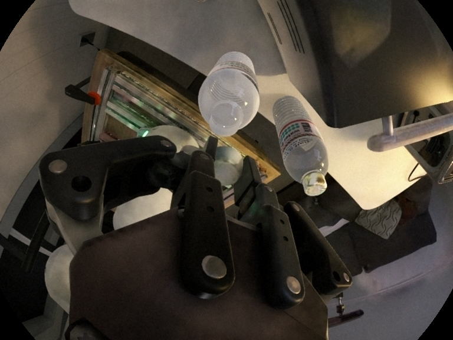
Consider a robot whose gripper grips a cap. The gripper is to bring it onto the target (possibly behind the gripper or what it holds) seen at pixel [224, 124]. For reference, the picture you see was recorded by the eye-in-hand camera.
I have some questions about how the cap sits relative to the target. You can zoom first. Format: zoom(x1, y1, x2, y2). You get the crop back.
zoom(180, 70, 290, 180)
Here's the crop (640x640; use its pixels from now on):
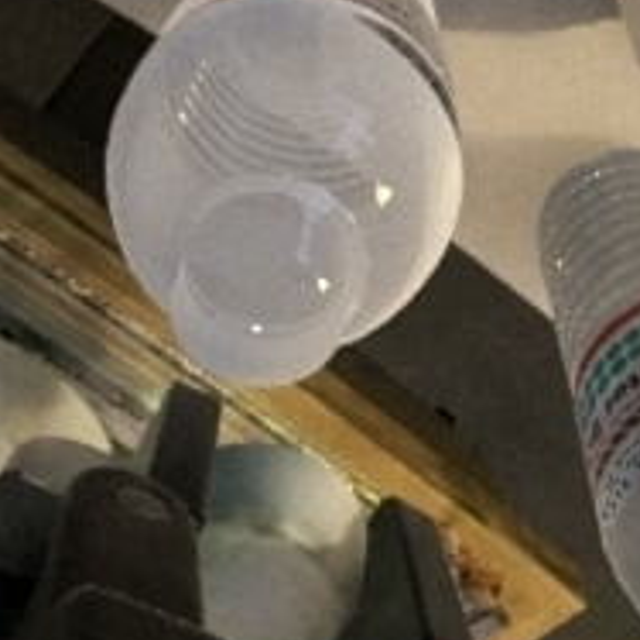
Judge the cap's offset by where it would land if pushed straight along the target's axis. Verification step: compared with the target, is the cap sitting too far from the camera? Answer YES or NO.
YES
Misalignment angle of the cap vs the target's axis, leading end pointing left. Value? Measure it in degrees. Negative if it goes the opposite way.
-4
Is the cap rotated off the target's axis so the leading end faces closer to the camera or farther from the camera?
farther
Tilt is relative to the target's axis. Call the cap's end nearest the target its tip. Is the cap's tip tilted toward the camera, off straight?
No.
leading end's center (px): (262, 529)
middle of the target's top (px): (256, 315)
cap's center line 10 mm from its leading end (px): (250, 580)
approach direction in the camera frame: [0.09, -0.73, 0.68]
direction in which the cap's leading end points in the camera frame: [0.15, -0.66, 0.74]
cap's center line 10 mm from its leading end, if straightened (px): (255, 586)
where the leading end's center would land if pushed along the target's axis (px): (277, 418)
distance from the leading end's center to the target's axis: 18 mm
